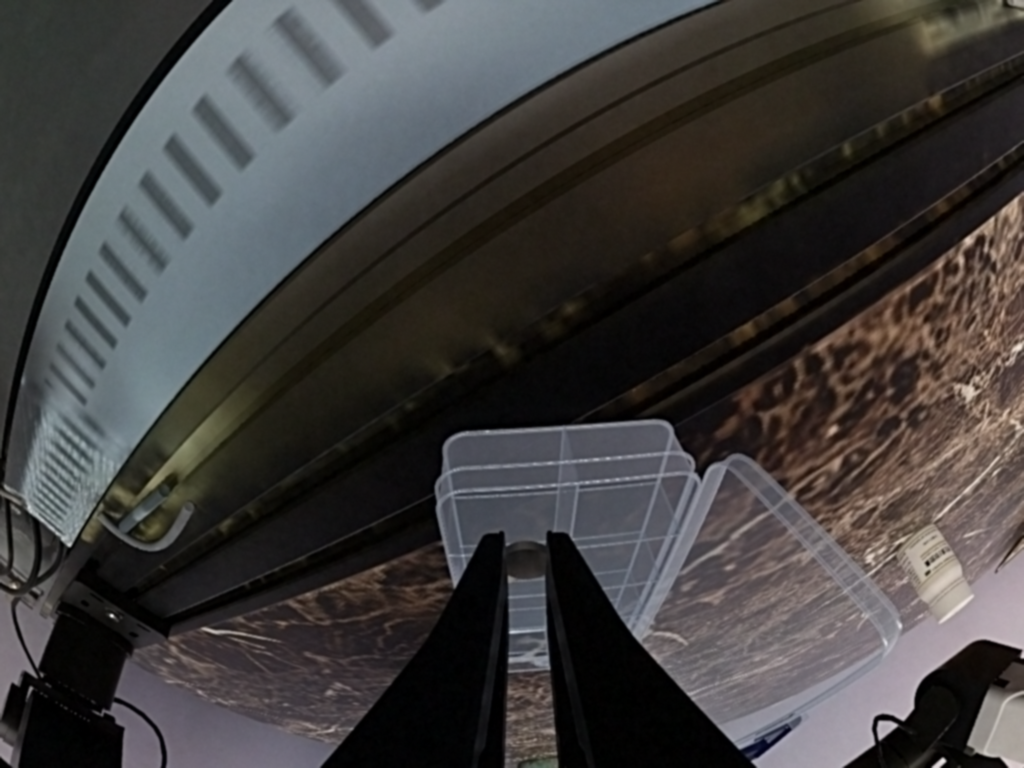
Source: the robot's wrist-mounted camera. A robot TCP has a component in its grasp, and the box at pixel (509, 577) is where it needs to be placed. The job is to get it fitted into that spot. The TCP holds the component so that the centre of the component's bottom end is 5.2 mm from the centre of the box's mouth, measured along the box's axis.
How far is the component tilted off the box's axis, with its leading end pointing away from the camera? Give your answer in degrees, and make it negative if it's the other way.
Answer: 4.8

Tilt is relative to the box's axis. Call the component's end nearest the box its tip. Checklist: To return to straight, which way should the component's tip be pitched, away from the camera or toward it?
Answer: The tip should be pitched 4.8° toward the camera.

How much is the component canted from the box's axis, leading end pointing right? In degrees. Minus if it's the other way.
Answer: 3.9

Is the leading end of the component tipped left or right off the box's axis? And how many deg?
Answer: right, 3.9°

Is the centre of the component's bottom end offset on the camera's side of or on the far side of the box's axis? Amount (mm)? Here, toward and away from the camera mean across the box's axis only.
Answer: camera's side, 19.9 mm

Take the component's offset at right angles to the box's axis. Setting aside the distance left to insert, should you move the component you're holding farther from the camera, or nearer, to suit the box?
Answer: Farther
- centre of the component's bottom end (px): [526, 552]
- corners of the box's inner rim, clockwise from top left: [449, 556], [567, 549], [561, 593], [459, 599]
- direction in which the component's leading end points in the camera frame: [0.01, -0.51, 0.86]
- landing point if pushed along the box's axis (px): [524, 534]
